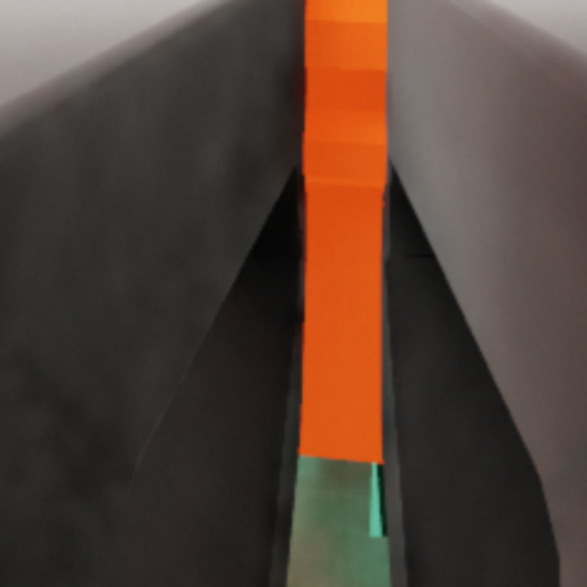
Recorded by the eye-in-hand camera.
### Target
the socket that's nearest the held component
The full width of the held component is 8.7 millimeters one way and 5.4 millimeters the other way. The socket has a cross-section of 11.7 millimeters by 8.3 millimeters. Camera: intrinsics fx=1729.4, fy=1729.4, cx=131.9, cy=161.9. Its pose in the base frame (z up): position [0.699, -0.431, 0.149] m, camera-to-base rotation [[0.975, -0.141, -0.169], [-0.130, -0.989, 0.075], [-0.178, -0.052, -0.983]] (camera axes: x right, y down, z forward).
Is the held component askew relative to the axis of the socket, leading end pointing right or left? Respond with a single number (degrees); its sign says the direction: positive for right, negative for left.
-4
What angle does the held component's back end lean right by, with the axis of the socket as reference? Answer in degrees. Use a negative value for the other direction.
+4
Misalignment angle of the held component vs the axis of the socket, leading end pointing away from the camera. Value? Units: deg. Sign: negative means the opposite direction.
+1
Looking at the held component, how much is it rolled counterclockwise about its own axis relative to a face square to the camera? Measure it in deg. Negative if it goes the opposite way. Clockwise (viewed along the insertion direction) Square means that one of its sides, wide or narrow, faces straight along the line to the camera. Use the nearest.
-7
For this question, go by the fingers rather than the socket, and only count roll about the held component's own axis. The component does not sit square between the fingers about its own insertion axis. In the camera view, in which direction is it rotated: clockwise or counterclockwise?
Clockwise
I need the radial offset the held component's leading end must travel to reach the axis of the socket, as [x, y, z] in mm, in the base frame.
[5.6, -0.4, -0.2]
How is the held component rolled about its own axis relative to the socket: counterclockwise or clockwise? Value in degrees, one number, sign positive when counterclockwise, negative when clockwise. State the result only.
-6
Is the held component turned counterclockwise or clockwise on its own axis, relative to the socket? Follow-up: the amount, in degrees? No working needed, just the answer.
clockwise, 6°
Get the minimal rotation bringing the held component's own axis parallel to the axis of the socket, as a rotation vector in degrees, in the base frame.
[-1, -2, 4]
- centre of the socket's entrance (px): (444, 474)
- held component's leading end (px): (345, 451)
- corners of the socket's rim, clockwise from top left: (373, 420), (511, 417), (523, 535), (370, 536)
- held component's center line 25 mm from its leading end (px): (350, 52)
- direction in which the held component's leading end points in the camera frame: [0.04, 0.90, 0.43]
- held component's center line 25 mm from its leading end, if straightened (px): (314, 50)
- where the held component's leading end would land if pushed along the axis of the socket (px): (347, 478)
